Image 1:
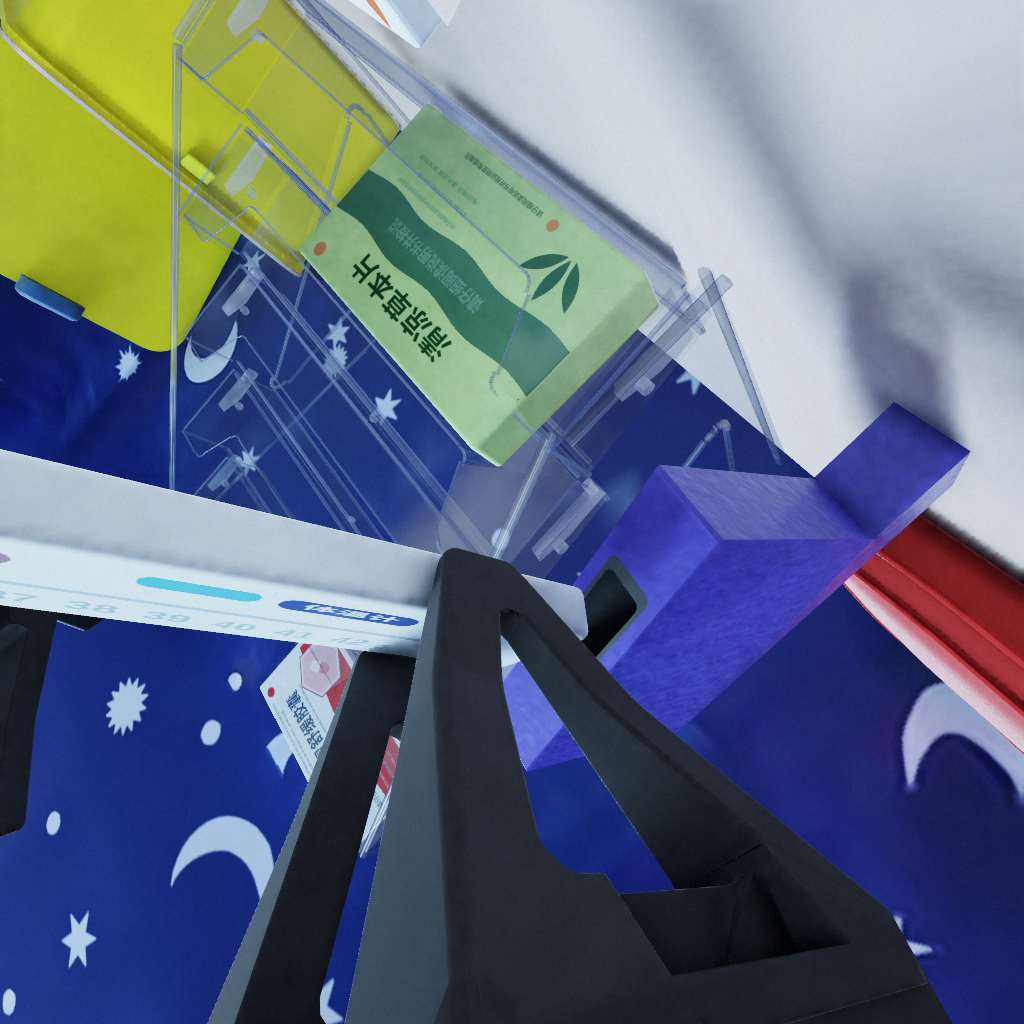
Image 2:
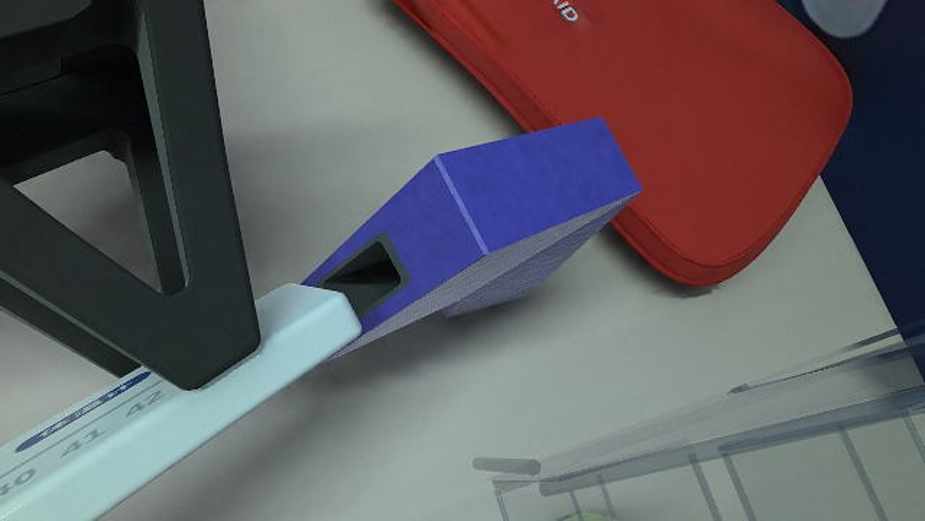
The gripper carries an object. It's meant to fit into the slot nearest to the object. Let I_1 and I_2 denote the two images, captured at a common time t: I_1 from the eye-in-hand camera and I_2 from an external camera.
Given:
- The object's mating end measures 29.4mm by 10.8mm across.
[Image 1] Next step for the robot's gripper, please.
Swing the object's rear end 12° down in the image, pivoting on its leading end. Twist it 22° counterclockwise, as seen from its rear end. Move the object 1 mm down in the image and 2 mm toward the camera. Then push it straight in.
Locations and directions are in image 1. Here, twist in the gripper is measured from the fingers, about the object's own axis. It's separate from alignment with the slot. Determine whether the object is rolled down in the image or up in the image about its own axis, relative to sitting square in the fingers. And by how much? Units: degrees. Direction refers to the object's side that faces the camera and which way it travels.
Down, 18°
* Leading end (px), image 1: [545, 632]
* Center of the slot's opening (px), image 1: [588, 631]
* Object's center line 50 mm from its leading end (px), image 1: [322, 593]
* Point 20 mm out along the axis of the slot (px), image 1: [515, 640]
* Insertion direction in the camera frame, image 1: [0.80, 0.02, 0.60]
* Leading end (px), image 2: [327, 302]
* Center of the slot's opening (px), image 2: [359, 282]
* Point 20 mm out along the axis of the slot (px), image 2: [282, 311]
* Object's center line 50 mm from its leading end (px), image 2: [95, 449]
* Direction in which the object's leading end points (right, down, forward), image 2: [0.68, -0.47, 0.57]
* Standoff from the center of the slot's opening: 10 mm
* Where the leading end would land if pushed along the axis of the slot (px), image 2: [364, 288]
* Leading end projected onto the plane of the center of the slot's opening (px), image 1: [581, 628]
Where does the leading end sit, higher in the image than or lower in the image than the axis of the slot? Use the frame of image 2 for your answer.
Lower
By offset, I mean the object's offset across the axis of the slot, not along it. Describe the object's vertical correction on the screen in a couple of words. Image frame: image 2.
Move it up
